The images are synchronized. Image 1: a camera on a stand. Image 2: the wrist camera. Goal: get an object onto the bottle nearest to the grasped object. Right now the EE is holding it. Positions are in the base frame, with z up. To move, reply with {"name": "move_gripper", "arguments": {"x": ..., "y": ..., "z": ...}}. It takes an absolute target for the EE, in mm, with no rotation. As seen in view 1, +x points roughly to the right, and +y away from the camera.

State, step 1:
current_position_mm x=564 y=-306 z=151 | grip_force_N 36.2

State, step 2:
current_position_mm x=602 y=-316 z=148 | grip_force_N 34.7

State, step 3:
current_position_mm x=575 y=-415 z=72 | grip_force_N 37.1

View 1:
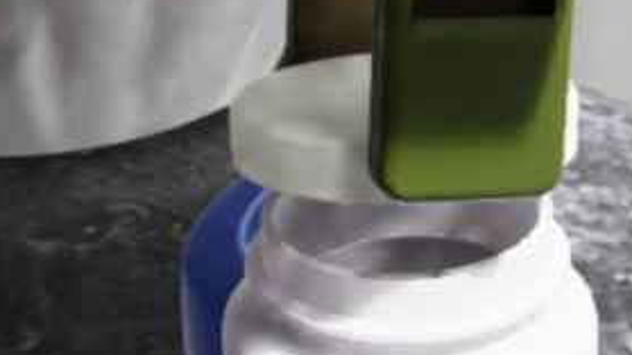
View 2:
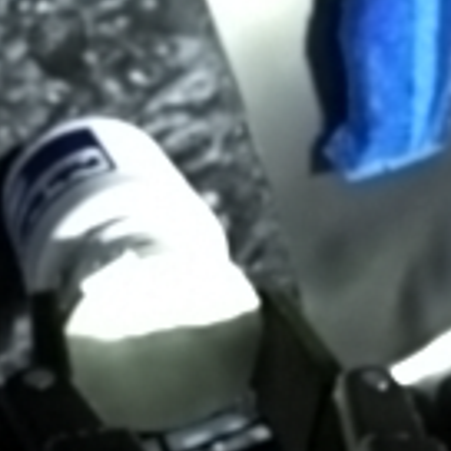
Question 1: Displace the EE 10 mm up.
{"name": "move_gripper", "arguments": {"x": 575, "y": -415, "z": 82}}

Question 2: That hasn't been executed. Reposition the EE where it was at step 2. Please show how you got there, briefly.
Now at x=575 y=-415 z=72
Move by x=27 y=99 z=76
x: 575 + 27 = 602
y: -415 + 99 = -316
z: 72 + 76 = 148
Answer: {"name": "move_gripper", "arguments": {"x": 602, "y": -316, "z": 148}}

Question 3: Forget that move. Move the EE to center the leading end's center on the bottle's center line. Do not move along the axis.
{"name": "move_gripper", "arguments": {"x": 575, "y": -416, "z": 72}}
